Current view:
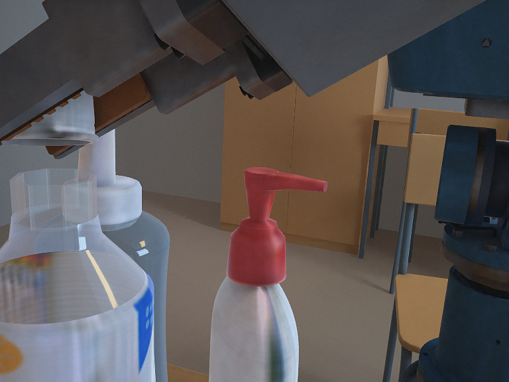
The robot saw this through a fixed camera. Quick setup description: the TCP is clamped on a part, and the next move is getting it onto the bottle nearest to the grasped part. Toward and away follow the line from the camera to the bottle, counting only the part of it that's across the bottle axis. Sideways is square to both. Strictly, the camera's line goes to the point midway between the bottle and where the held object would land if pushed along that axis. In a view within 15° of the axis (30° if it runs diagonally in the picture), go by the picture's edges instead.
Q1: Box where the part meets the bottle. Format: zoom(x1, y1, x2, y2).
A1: zoom(0, 80, 160, 240)
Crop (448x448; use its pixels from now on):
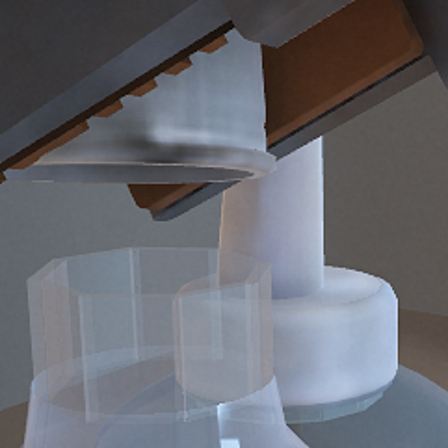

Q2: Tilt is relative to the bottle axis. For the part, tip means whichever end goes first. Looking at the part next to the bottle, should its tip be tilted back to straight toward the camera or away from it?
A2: Its tip should be tilted back away from the camera.

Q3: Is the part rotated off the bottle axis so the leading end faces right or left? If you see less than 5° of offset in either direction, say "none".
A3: none

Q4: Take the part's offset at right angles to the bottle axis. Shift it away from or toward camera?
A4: Away

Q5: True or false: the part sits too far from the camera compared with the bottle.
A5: False
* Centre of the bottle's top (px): (153, 270)
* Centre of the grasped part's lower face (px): (121, 174)
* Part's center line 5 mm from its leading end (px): (120, 125)
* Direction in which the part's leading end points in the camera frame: [0.02, 1.00, 0.02]
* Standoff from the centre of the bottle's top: 11 mm
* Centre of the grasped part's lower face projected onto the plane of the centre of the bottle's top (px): (127, 279)
